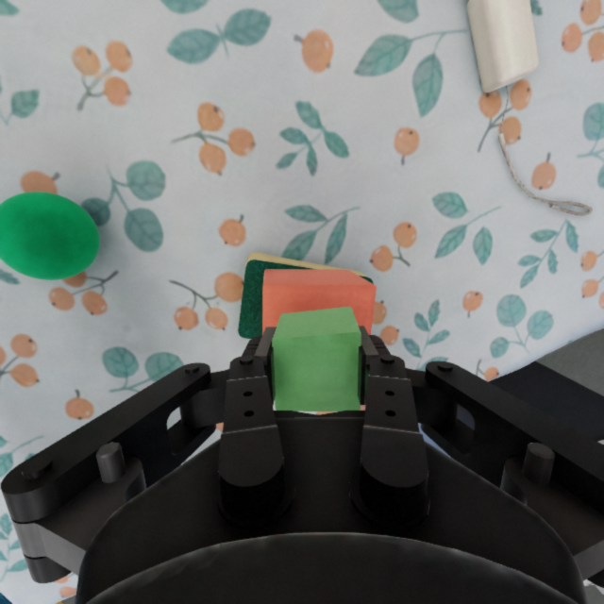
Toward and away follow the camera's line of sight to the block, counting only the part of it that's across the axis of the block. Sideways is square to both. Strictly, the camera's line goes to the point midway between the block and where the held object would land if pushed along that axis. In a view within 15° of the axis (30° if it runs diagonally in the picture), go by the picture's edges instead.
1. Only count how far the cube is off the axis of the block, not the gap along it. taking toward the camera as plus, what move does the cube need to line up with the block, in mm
-10.8 mm

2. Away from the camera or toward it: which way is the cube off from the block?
toward

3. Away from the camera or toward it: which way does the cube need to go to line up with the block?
away

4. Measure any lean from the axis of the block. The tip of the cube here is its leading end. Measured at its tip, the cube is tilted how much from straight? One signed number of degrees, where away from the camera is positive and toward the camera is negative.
+3°

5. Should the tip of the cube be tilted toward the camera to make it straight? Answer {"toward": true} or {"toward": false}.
{"toward": true}

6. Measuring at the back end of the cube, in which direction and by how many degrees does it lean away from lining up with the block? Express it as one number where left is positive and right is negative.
+6°

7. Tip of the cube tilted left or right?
Right

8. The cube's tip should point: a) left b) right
a

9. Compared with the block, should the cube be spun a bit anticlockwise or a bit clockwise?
clockwise

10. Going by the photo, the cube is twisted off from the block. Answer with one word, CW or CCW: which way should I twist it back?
CW

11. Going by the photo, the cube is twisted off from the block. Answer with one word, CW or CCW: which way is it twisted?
CCW
